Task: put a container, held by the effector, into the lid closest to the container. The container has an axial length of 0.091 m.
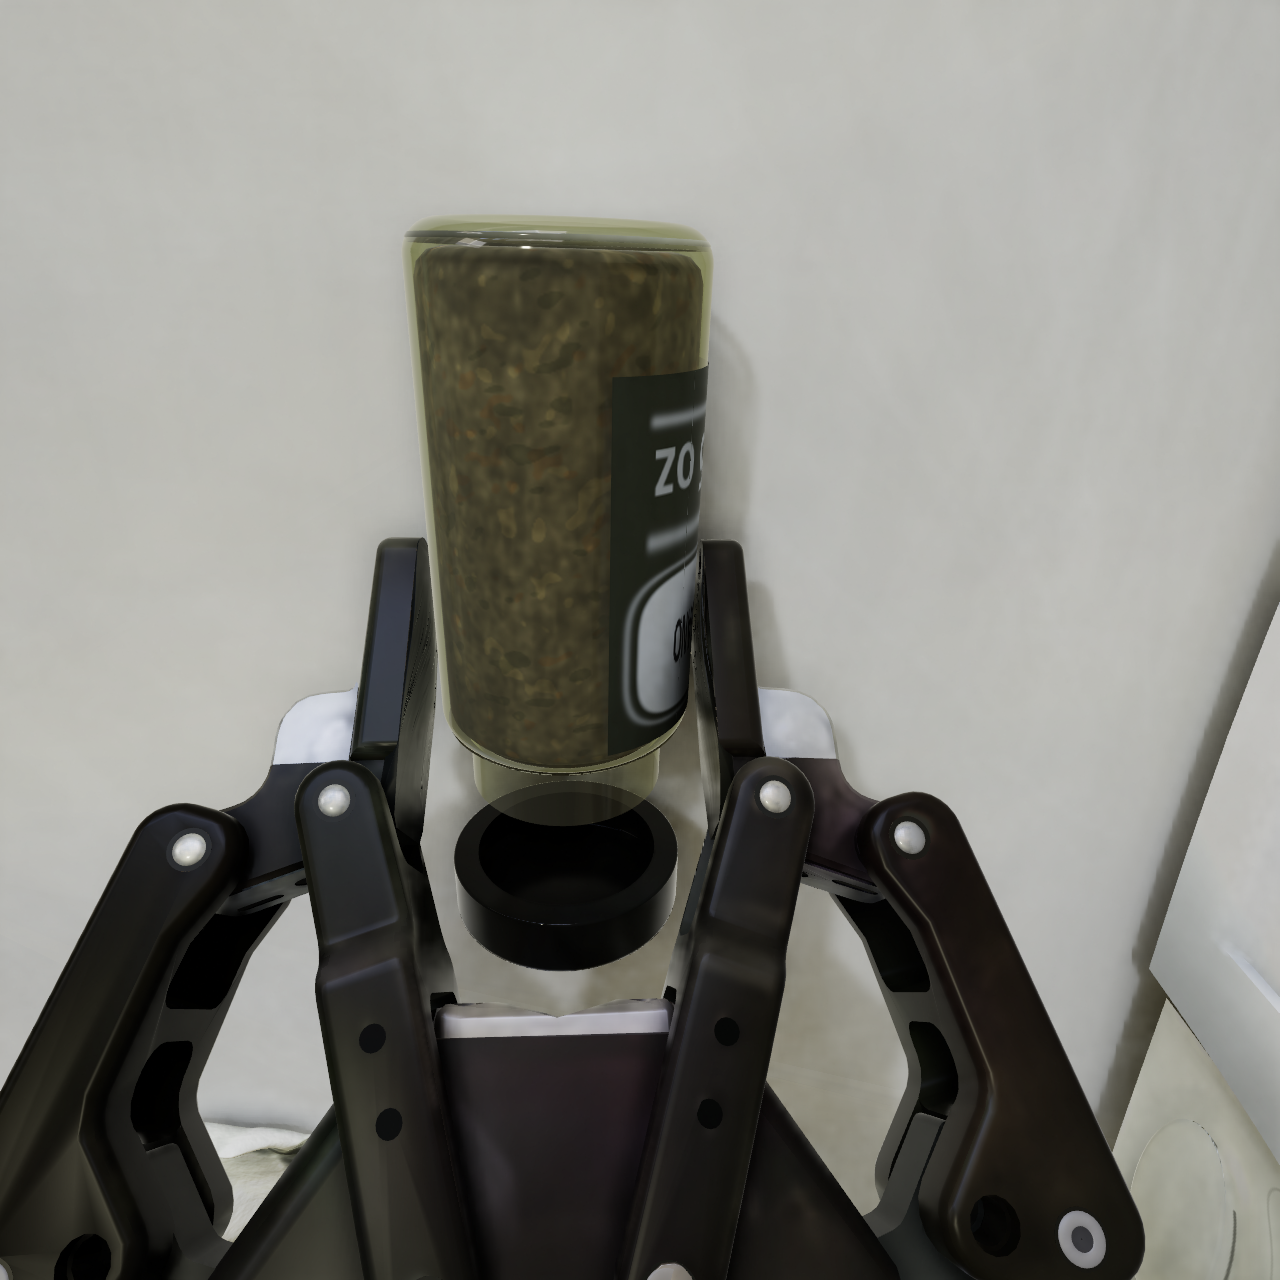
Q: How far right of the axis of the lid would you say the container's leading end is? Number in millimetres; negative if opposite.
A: 0.3
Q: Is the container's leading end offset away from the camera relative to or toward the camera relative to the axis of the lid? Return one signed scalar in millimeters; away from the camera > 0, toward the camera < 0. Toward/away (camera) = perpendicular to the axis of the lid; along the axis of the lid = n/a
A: -1.5
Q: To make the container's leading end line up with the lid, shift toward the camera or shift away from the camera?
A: away
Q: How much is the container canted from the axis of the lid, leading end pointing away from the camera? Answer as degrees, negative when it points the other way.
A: 1
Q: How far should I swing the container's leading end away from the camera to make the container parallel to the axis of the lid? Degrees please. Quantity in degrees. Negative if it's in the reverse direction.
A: -1
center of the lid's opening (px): [567, 843]
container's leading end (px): [567, 767]
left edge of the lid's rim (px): [478, 846]
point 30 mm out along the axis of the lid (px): [564, 712]
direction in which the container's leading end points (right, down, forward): [-0.03, 0.90, 0.43]
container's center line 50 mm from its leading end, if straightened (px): [562, 508]
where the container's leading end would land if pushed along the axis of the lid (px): [568, 848]
